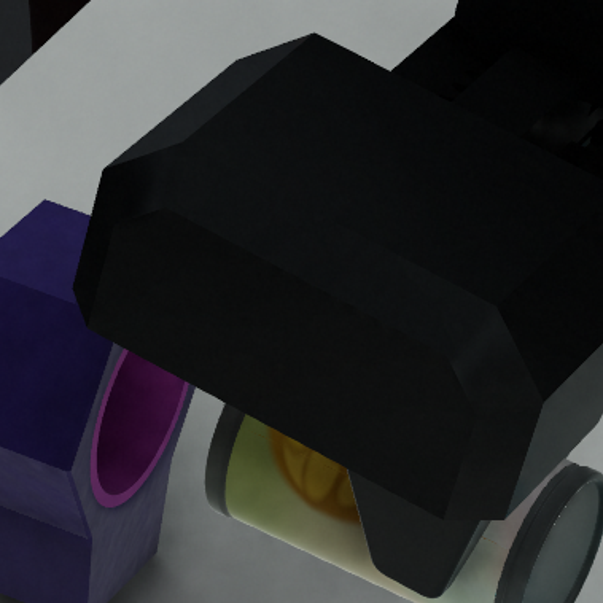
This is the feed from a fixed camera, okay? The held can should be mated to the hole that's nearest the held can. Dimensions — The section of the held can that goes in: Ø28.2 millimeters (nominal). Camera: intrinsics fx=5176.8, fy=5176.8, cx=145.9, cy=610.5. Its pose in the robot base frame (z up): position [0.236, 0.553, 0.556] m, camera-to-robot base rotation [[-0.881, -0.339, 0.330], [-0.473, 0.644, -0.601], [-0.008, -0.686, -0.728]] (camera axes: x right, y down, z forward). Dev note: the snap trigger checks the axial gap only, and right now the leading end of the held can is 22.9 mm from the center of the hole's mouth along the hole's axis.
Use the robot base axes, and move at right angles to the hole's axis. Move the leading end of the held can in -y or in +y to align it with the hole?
-y

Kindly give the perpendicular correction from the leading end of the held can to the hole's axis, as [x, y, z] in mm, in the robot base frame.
[0.0, -9.2, -14.3]

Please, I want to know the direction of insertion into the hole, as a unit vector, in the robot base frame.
[1.00, 0.00, 0.00]

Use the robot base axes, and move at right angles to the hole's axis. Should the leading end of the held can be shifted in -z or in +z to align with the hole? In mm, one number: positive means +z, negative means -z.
-14.3

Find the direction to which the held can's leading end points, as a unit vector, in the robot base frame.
[1.00, -0.06, 0.02]

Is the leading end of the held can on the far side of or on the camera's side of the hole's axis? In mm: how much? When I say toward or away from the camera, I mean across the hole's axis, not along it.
16.8 mm to the camera's side

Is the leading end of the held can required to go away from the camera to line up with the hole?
yes

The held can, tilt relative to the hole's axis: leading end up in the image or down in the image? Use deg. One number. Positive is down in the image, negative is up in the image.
-3

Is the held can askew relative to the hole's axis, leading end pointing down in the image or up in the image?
up
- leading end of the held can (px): [253, 421]
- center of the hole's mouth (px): [143, 401]
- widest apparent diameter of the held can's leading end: 194 px
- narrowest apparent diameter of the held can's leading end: 66 px
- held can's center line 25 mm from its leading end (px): [404, 488]
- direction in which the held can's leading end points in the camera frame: [-0.85, -0.39, 0.35]
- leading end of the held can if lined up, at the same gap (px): [281, 452]
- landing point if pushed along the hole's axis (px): [112, 370]
